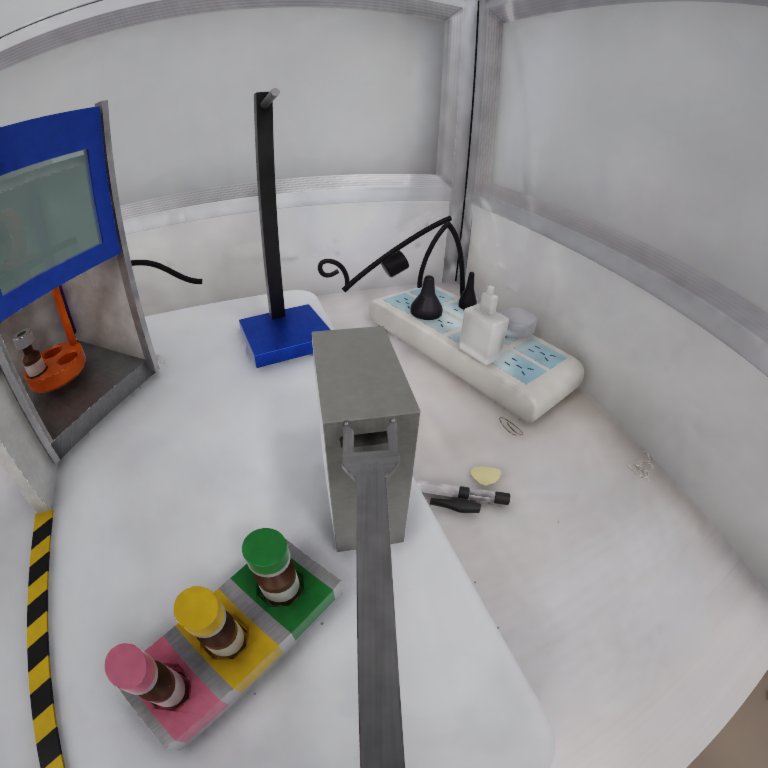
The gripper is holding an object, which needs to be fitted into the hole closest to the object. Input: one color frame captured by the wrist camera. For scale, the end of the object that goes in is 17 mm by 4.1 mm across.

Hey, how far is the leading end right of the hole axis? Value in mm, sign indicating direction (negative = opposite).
2.4
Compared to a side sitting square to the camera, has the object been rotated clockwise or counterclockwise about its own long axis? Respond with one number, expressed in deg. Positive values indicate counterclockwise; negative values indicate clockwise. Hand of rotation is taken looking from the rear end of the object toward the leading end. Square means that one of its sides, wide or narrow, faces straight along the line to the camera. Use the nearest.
3
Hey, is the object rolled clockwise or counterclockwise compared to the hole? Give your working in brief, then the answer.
Across its leading end, its midline runs from (342, 422) to (396, 418)
Matched to the hole, that would run from (342, 420) to (396, 420)
So it's rolled about 5° counterclockwise
Answer: counterclockwise
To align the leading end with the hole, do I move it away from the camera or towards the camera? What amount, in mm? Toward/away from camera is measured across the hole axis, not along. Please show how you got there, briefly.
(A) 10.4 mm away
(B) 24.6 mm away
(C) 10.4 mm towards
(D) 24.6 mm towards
Leading end at (369, 420), hole at (366, 439)
Gap along the axis ≈ 2.4 mm
Pushed straight in, it lands at (368, 415)
Its miss has a component of 23.0 px towards the camera
Scale that way ≈ 2.21 px/mm
Offset = 23.0 / 2.21 = 10.4 mm
Answer: A
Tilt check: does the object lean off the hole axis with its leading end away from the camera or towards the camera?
away
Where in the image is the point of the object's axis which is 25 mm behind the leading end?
(371, 482)
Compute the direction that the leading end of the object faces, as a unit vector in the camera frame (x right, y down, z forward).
[-0.04, -0.60, 0.80]
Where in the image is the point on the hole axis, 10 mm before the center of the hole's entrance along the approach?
(372, 461)
